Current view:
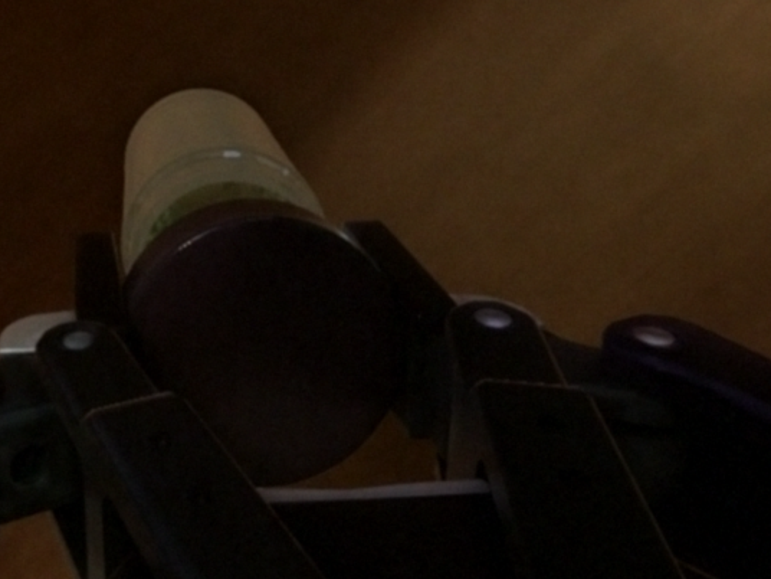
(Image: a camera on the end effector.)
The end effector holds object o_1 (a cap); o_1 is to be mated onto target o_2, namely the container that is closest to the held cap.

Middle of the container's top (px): (230, 269)
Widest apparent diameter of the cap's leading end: 267 px
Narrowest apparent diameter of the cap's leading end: 251 px
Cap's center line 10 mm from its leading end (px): (260, 352)
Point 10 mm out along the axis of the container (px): (235, 288)
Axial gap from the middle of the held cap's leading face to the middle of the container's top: 2.23 cm
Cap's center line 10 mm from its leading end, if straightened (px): (254, 354)
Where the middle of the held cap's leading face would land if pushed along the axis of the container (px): (233, 278)

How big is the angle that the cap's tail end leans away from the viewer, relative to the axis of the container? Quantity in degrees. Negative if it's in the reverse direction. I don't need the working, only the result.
-0.8

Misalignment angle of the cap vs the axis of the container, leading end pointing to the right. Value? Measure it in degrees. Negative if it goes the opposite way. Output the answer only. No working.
-5.4

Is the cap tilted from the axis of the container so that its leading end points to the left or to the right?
Left

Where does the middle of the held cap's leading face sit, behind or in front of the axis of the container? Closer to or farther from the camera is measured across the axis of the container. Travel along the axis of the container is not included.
Behind

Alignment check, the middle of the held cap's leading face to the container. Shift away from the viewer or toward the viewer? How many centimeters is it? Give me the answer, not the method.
Toward, 0.20 cm
